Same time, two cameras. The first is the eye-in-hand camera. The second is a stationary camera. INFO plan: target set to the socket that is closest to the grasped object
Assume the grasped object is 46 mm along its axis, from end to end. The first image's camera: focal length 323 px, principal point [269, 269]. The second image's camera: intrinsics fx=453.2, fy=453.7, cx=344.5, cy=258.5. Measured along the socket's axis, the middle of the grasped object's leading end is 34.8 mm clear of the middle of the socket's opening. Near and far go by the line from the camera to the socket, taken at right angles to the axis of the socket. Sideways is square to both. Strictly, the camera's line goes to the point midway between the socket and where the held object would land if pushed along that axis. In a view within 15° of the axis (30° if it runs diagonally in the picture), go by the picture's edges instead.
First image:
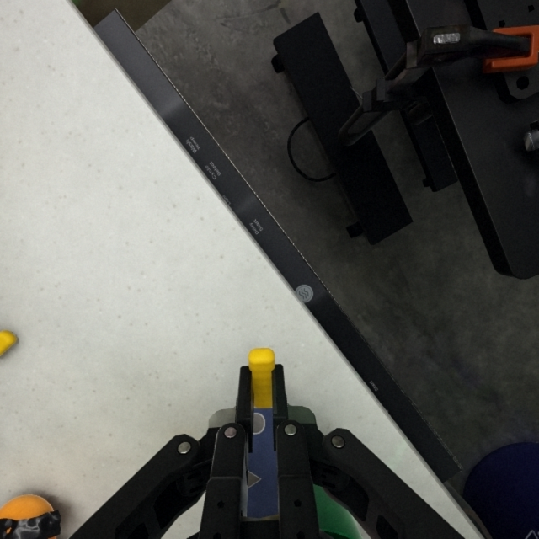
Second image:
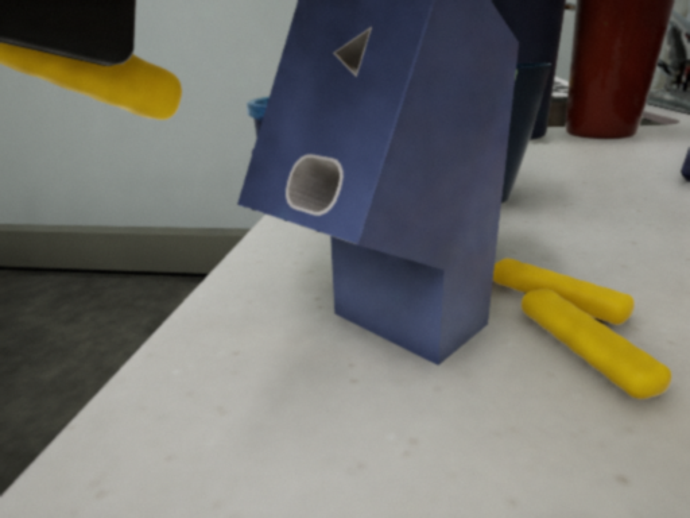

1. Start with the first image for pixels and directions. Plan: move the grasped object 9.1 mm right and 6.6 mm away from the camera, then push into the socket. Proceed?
No. That move goes the wrong way. Move the grasped object 9.1 mm left and 6.6 mm away from the camera. Then slide it straight in.
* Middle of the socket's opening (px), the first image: [250, 423]
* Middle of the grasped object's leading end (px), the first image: [263, 403]
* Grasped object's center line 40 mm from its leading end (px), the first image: [261, 359]
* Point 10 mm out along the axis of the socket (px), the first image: [250, 415]
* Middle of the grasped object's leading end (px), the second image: [172, 101]
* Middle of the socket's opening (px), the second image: [312, 184]
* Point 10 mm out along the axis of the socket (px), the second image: [283, 172]
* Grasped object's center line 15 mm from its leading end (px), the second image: [94, 69]
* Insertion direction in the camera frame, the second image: [0.63, 0.15, 0.76]
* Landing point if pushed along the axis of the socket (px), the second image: [295, 156]
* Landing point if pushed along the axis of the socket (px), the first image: [265, 431]
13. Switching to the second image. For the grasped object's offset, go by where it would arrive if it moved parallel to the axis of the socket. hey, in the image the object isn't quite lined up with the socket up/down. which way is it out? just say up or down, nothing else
up
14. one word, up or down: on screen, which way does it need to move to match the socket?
down
